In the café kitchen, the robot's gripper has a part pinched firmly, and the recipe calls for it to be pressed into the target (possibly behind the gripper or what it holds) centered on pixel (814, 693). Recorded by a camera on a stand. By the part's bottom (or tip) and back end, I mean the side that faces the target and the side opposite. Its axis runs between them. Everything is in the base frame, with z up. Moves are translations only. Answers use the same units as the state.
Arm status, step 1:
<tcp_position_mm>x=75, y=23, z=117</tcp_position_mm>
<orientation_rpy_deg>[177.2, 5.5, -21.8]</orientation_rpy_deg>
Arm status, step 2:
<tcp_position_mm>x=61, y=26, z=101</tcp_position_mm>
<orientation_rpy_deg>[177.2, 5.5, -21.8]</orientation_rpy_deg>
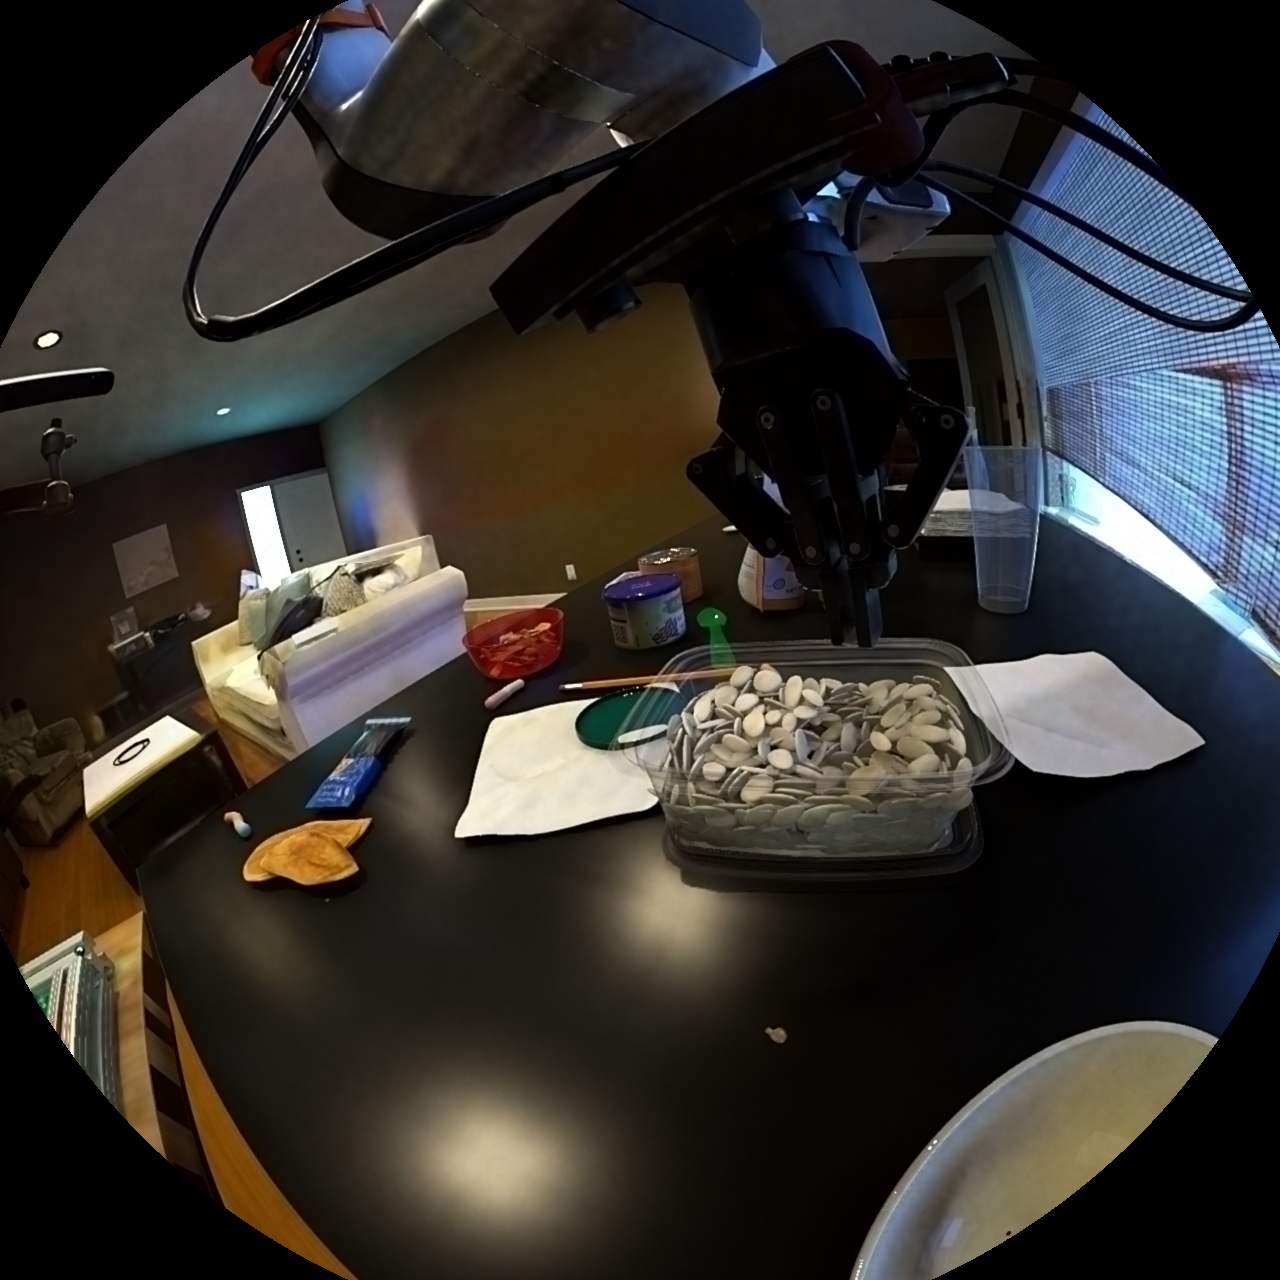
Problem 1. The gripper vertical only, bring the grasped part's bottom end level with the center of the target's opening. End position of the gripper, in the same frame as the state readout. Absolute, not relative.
x=61, y=26, z=69

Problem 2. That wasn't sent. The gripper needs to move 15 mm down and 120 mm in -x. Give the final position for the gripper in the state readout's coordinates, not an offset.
x=-59, y=26, z=86
